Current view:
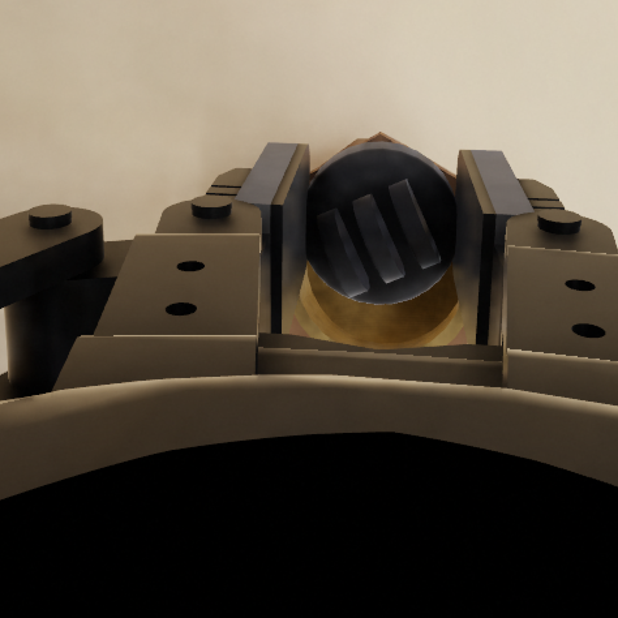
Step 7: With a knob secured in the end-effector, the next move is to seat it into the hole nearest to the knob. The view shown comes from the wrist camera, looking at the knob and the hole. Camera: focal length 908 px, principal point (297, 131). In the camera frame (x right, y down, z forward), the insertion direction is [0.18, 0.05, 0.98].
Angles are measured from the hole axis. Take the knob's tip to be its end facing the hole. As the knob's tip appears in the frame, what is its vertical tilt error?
Tip tilted up
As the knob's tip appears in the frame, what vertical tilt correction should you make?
Tip tilted down
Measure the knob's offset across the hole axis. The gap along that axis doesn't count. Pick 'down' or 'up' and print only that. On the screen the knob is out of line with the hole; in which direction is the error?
up
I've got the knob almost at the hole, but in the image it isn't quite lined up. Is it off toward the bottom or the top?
top
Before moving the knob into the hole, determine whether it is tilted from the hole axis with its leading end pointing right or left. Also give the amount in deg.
left, 5°
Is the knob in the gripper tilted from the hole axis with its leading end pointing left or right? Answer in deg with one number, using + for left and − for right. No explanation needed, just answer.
5
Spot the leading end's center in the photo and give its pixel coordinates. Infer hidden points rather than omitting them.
(379, 215)
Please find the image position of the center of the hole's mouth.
(379, 269)
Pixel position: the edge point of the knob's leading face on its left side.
(302, 216)
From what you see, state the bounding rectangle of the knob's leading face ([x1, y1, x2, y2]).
[303, 140, 456, 288]
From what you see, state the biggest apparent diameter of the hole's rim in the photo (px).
175 px
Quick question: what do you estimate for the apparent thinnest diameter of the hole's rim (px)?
169 px
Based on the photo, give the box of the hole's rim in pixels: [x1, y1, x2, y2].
[295, 184, 465, 355]
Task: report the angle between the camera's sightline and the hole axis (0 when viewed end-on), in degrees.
8°
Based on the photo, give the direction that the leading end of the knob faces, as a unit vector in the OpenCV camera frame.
[0.10, -0.17, 0.98]
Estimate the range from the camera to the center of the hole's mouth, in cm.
16.5 cm
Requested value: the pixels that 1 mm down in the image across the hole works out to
5.6
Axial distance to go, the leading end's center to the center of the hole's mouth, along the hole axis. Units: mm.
Unclear when looking along the axis: about 0 to 8 mm. A side view would settle it.
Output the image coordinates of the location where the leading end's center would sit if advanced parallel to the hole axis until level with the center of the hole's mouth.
(381, 214)
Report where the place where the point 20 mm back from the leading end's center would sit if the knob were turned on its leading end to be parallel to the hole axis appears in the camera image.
(367, 221)
